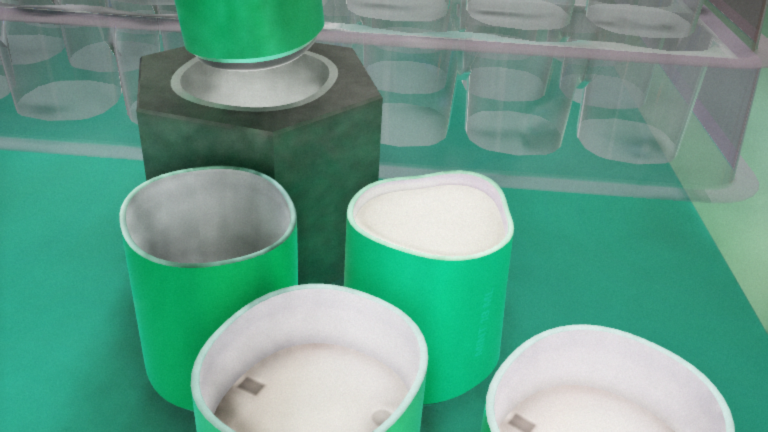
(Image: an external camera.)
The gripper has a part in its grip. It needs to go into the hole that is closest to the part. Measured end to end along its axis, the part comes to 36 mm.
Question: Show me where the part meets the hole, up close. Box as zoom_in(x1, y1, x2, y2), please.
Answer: zoom_in(100, 0, 370, 270)
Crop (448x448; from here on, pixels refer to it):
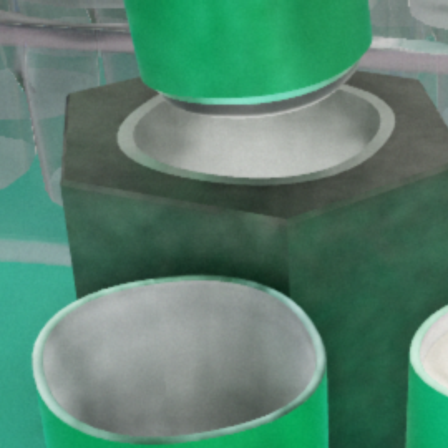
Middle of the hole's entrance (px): (260, 124)
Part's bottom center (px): (264, 85)
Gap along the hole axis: 3.4 mm
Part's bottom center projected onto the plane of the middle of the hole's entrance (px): (265, 110)
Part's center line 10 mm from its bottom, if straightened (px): (260, 9)
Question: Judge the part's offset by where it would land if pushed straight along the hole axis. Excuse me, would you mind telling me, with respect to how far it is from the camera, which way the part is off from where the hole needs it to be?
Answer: Too far from the camera
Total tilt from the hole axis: 7°
